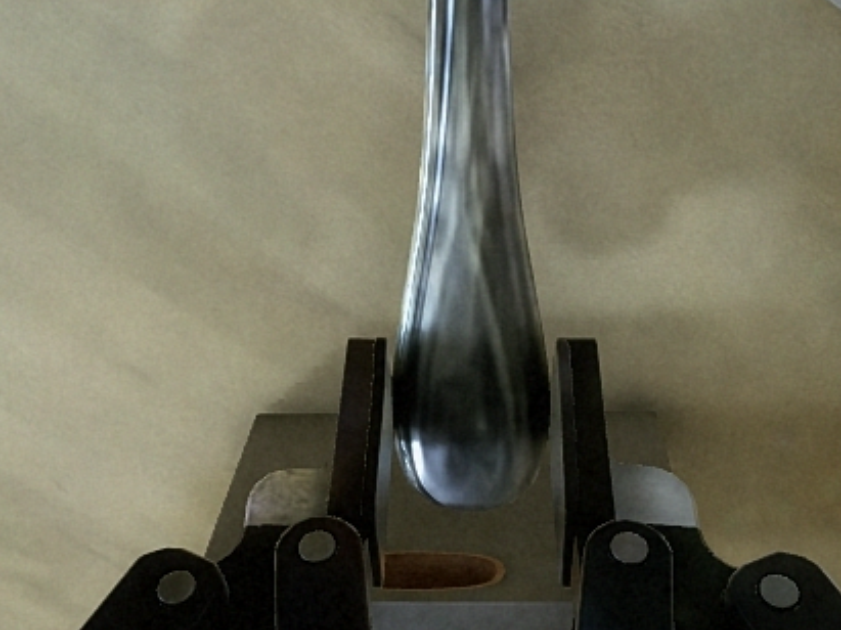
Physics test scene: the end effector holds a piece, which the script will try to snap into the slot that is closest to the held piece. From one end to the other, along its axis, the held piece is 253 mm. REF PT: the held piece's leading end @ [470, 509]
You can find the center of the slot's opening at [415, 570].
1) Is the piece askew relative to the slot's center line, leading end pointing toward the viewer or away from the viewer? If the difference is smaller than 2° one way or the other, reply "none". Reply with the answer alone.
Toward
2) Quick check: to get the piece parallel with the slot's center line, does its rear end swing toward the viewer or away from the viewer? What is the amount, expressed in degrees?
Toward, 7°
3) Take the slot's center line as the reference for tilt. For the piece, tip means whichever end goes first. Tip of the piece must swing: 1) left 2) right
2
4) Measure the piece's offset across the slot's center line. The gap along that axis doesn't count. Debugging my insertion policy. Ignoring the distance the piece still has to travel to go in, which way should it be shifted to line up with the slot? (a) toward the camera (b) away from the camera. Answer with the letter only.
b
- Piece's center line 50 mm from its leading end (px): [470, 248]
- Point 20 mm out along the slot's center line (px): [410, 489]
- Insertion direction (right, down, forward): [0.03, 0.85, 0.53]
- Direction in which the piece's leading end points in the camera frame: [0.01, 0.91, 0.42]
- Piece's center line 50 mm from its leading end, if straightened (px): [464, 262]
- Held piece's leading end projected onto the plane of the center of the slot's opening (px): [471, 576]
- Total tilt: 8°
